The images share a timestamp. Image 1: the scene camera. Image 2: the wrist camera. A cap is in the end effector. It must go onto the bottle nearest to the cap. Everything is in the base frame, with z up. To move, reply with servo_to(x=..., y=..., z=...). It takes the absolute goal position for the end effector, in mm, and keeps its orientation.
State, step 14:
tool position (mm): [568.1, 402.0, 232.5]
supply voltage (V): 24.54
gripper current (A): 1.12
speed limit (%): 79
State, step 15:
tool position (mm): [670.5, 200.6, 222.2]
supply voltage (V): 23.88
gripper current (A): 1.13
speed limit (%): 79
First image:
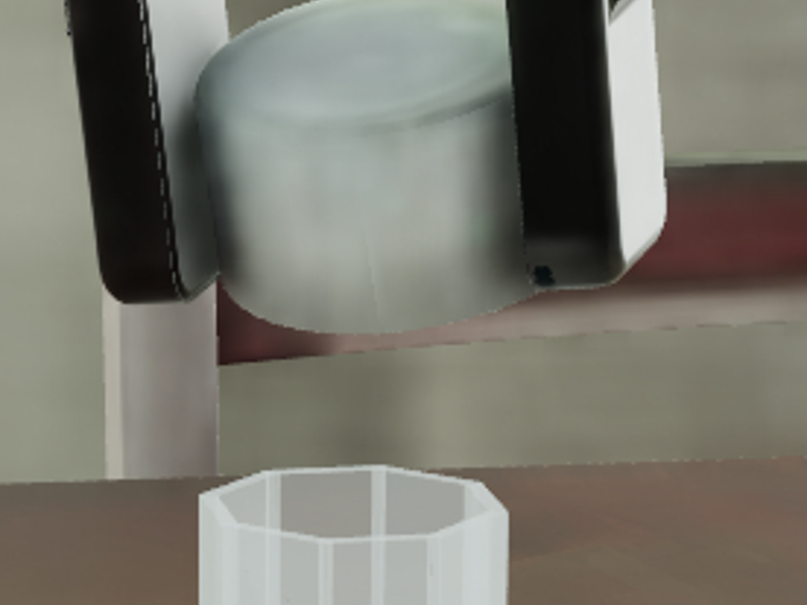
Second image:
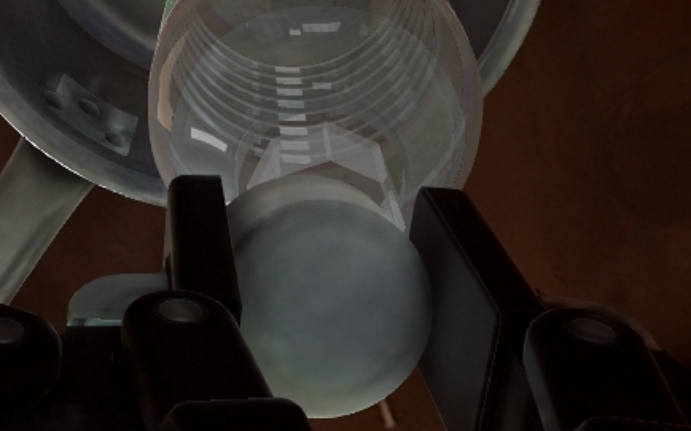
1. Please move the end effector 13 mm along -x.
servo_to(x=657.5, y=200.6, z=222.2)
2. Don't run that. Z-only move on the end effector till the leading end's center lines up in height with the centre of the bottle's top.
servo_to(x=670.5, y=200.6, z=201.0)
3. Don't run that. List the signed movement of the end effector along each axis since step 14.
[102.4, -201.4, -10.3]
